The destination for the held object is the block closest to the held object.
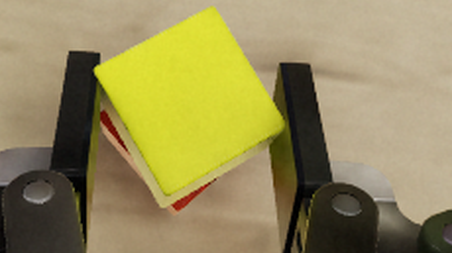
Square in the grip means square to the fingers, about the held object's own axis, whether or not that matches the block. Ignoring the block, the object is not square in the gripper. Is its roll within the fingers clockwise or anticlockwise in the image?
Anticlockwise
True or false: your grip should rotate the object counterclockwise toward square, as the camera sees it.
False
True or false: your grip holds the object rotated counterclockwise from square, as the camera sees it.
True
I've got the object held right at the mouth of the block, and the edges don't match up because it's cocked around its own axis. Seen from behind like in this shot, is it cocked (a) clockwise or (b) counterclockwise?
a
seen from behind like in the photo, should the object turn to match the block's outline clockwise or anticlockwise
anticlockwise
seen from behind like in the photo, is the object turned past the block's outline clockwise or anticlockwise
clockwise
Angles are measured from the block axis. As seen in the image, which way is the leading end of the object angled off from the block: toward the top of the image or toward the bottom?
bottom
